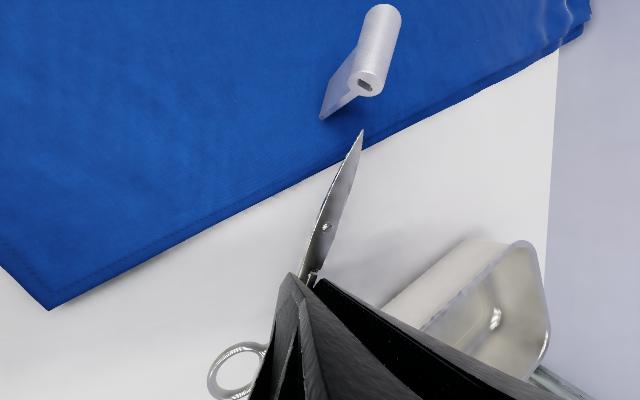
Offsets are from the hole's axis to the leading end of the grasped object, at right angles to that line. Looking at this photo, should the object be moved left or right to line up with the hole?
It should be moved left.

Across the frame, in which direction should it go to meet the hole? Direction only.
left

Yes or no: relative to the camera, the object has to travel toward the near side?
No

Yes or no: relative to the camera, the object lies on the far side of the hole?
No

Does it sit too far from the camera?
No.

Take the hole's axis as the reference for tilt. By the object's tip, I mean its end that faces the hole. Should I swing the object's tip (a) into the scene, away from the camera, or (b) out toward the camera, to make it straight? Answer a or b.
a

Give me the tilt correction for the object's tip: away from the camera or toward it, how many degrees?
Away from the camera, 4°

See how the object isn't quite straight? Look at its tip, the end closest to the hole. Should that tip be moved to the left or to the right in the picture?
Left

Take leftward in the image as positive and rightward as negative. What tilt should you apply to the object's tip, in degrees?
5°

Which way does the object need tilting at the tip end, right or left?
Left
